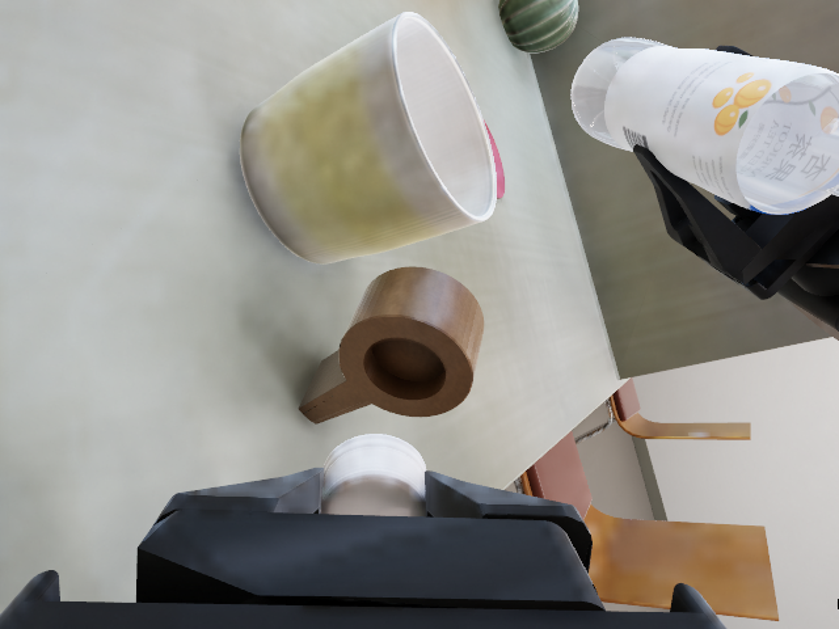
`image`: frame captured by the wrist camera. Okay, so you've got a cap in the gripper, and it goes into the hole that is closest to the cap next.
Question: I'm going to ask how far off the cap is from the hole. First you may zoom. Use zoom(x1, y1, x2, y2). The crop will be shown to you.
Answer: zoom(190, 210, 580, 600)
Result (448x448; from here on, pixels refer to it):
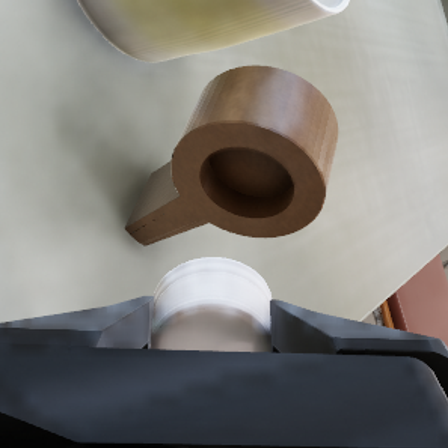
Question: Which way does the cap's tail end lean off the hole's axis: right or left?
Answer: Right
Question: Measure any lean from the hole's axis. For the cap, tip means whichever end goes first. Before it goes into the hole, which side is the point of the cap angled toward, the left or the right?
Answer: It's angled toward the left.
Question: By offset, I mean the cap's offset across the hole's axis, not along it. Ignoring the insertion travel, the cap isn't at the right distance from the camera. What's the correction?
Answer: Move it farther from the camera.
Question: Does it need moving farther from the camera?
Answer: Yes.
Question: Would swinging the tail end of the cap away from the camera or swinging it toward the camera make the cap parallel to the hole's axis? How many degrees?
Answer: Away, 17 degrees
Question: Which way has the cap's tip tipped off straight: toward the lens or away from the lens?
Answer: Away from the lens, by 17°.
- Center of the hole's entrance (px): (246, 184)
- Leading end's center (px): (212, 305)
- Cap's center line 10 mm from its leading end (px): (212, 331)
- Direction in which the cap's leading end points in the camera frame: [-0.05, -0.43, 0.90]
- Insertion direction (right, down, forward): [0.21, -0.61, 0.76]
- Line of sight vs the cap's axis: 40 degrees
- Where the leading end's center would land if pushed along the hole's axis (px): (258, 165)
